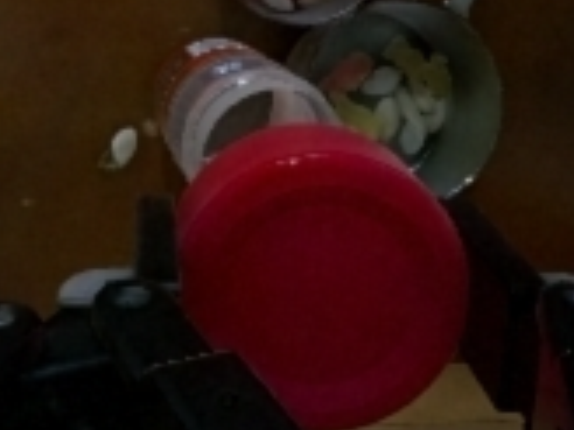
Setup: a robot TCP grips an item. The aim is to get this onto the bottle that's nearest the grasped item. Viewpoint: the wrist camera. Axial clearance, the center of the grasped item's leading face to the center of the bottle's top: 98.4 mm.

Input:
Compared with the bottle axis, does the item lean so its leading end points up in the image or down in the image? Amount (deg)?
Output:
up, 3°
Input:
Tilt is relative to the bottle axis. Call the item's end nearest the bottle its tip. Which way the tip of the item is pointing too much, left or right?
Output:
It points too much to the right.
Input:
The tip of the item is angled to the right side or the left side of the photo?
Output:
It is angled to the right side.
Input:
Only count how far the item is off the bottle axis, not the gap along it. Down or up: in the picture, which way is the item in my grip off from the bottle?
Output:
up
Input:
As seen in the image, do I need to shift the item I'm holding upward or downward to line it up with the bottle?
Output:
downward
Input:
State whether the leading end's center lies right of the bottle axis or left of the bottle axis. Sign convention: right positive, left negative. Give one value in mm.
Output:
-14
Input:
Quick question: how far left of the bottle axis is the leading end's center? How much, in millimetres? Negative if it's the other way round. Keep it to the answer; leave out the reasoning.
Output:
14
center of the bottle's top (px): [264, 151]
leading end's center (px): [302, 254]
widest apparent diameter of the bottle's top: 156 px
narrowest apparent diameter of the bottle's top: 149 px
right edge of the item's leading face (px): [437, 254]
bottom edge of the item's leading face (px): [299, 379]
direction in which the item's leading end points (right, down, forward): [0.00, -0.14, 0.99]
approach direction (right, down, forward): [-0.09, -0.08, 0.99]
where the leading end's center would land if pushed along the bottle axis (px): [220, 145]
